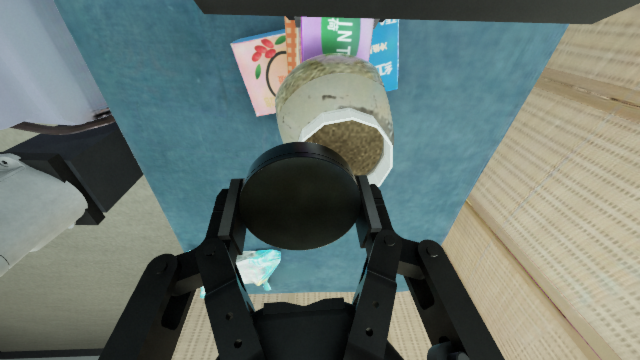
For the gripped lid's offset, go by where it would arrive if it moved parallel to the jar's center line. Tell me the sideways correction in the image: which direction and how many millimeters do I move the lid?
Right, 27 mm

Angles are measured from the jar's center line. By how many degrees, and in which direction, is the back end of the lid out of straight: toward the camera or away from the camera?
3.6°, toward the camera

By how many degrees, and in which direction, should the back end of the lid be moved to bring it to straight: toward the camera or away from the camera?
3.6°, away from the camera

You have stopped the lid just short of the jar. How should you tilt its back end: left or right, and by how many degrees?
Left, 3.4°

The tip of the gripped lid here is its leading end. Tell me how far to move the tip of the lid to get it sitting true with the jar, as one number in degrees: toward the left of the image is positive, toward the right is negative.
-3.4°

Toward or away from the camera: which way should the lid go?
Toward the camera

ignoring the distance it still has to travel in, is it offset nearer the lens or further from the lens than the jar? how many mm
further from the lens, 12 mm
